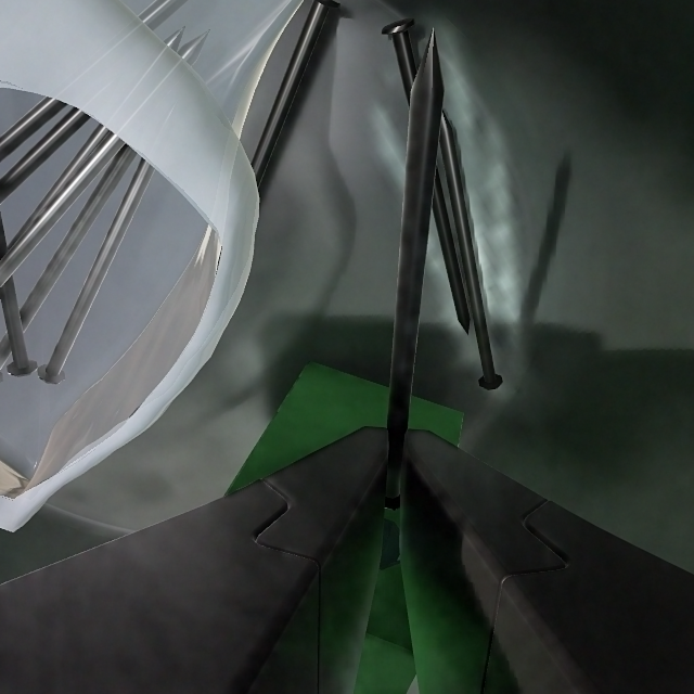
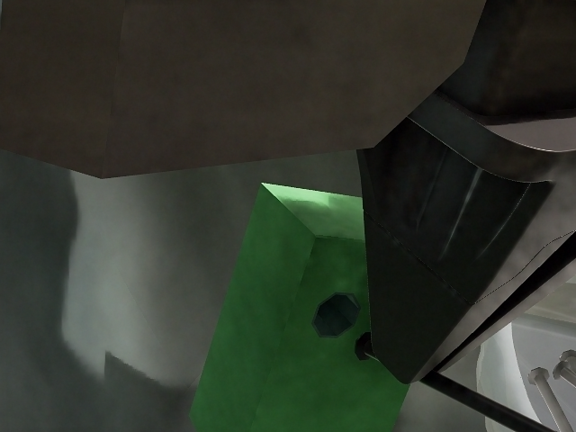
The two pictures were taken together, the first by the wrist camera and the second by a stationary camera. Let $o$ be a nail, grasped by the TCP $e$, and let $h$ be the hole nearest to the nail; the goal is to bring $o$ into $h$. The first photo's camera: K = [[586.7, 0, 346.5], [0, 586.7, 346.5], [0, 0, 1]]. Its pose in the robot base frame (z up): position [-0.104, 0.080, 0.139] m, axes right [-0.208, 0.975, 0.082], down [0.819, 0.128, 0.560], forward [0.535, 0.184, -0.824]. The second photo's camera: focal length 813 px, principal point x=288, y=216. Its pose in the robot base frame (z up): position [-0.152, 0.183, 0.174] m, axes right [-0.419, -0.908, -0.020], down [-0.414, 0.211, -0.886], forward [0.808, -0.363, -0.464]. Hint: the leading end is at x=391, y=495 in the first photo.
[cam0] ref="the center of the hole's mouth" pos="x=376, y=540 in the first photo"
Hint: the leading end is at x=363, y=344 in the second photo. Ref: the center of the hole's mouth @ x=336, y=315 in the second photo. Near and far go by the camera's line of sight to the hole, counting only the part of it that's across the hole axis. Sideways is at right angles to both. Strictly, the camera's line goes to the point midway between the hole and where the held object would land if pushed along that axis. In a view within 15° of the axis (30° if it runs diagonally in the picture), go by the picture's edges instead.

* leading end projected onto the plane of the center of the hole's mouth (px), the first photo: x=374, y=539
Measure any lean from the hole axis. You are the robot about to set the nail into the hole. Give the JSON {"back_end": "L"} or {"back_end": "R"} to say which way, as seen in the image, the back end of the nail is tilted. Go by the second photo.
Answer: {"back_end": "R"}
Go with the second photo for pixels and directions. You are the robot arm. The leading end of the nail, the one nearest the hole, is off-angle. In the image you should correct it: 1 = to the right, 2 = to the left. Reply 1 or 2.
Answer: 1
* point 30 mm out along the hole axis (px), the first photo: x=420, y=420
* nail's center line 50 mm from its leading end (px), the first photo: x=412, y=259
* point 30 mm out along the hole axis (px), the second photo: x=407, y=393
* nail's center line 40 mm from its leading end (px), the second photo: x=516, y=421
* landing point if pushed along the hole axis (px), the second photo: x=337, y=315
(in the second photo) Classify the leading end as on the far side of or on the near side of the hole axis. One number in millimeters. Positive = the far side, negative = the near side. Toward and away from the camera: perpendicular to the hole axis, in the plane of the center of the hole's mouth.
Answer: 0.2
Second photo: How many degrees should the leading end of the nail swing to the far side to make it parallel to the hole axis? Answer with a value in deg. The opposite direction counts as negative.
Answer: 0
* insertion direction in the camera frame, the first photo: [-0.21, 0.82, 0.54]
